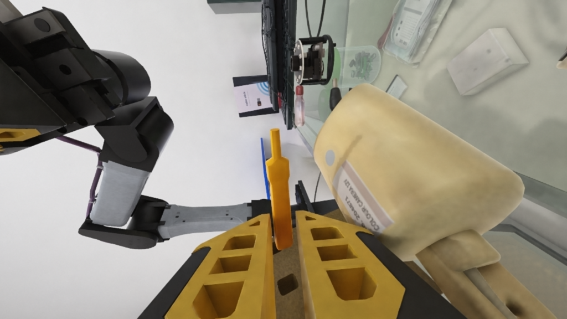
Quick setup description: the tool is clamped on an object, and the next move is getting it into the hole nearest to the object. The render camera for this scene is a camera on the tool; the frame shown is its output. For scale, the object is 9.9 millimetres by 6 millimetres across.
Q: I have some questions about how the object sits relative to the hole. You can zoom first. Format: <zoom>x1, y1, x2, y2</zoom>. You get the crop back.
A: <zoom>220, 170, 360, 310</zoom>
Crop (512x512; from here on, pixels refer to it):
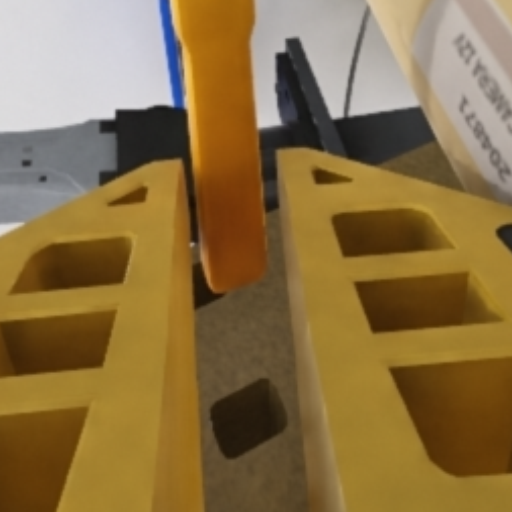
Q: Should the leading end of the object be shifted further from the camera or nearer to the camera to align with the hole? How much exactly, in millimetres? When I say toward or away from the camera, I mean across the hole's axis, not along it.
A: Nearer, 6.4 mm
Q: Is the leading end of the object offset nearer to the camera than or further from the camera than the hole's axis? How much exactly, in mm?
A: Further, 6.4 mm
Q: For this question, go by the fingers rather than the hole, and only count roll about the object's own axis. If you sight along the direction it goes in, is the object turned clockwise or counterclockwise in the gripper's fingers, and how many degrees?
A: Counterclockwise, 13.9 degrees
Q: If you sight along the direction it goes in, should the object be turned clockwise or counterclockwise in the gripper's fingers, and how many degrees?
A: Clockwise, 13.9 degrees
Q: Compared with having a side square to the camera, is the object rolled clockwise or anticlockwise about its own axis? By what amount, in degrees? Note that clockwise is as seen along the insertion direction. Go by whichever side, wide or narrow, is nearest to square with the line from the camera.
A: Anticlockwise, 12.7 deg
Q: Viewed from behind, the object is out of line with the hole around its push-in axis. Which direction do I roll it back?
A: Counterclockwise
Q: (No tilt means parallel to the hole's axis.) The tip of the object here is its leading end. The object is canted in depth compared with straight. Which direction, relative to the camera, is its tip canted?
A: Toward the camera
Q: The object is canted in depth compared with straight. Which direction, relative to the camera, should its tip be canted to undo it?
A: Away from the camera
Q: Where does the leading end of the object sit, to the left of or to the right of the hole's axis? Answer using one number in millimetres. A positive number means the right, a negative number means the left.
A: 0.0
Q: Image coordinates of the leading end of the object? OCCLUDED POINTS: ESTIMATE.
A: (235, 272)
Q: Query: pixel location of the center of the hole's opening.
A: (248, 416)
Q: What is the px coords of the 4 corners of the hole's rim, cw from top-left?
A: (204, 407), (269, 373), (293, 426), (224, 464)
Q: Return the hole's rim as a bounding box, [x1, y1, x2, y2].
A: [204, 373, 293, 464]
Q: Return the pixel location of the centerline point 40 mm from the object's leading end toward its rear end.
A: (218, 74)
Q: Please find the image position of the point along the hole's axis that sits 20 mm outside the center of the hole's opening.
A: (243, 361)
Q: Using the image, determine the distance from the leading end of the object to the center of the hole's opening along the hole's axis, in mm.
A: 34.5 mm
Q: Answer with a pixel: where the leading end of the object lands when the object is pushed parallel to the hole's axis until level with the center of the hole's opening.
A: (244, 377)
